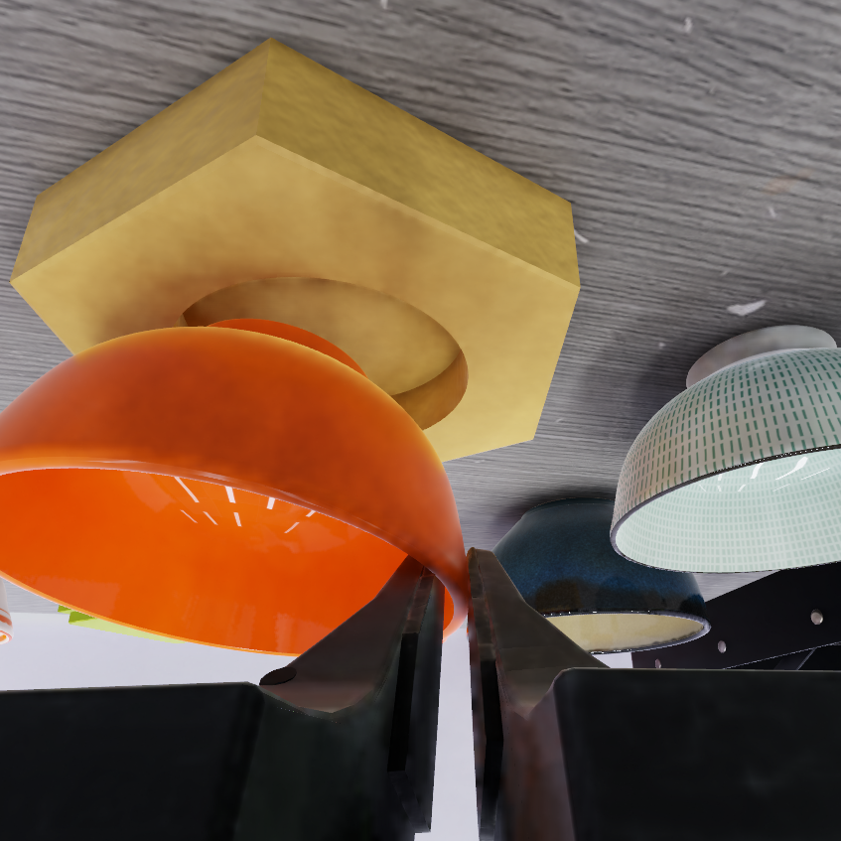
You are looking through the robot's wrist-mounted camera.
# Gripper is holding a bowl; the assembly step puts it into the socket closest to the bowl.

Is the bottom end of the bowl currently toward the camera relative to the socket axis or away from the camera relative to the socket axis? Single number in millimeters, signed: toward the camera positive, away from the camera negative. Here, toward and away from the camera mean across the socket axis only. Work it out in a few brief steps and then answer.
Leading end at x=281, y=385, socket at x=324, y=378
Gap along the axis ≈ 4.8 mm
Pushed straight in, it lands at x=283, y=370
Its miss has a component of 2.6 px toward the camera
Scale that way ≈ 1.98 px/mm
Offset = 2.6 / 1.98 = 1.3 mm
Answer: 1.3

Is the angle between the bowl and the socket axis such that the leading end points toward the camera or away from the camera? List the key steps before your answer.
If it were straight, the bowl would be seen about 58° from end-on
It's seen about 54° from end-on
Its tail end leans 58 - 54 = 4° toward the camera, so its leading end points away from the camera
Answer: Away

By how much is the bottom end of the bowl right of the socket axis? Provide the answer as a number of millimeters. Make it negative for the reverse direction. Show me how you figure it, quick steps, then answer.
Leading end at x=281, y=385, socket at x=324, y=378
Gap along the axis ≈ 4.8 mm
Pushed straight in, it lands at x=283, y=370
Its miss has a component of 42.0 px left
Scale that way ≈ 3.71 px/mm
Offset = 42.0 / 3.71 = 11.3 mm
Answer: -11.3

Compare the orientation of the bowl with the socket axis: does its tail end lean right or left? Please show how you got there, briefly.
Leading end at x=281, y=385
50 mm back along its center line: x=235, y=553
If it were straight, that would be at x=262, y=562
The difference has a component of 27.6 px left
At about 4.4 px/mm, that's 27.6 / 4.4 = 6.3 mm
Its tail end leans asin(6.3 / 50) = 7° that way, so its leading end points right
Answer: Left

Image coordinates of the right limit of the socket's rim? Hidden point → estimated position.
x=462, y=397

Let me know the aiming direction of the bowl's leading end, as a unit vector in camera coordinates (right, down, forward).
[0.09, -0.87, 0.48]

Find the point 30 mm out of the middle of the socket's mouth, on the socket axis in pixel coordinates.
x=317, y=475

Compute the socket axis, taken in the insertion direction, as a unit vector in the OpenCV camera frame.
[-0.01, -0.92, 0.38]
